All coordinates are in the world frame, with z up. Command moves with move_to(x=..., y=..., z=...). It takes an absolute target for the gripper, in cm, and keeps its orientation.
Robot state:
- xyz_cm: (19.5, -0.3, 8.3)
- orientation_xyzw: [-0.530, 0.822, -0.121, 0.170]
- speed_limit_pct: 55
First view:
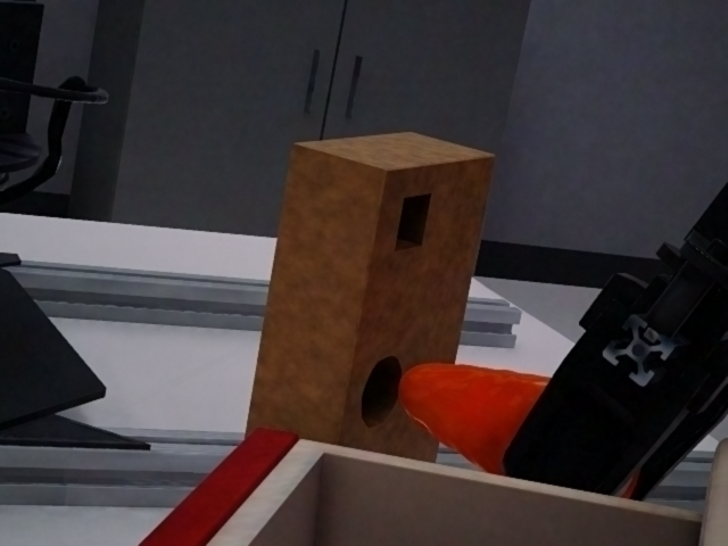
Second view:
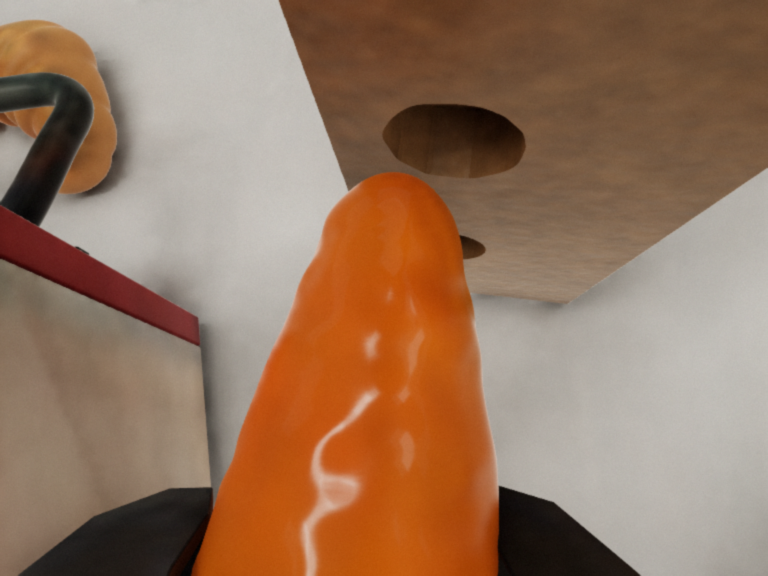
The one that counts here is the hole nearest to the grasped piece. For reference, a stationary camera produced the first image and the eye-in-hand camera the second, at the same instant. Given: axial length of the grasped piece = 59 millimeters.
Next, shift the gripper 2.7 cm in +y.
move_to(x=19.5, y=2.4, z=8.3)
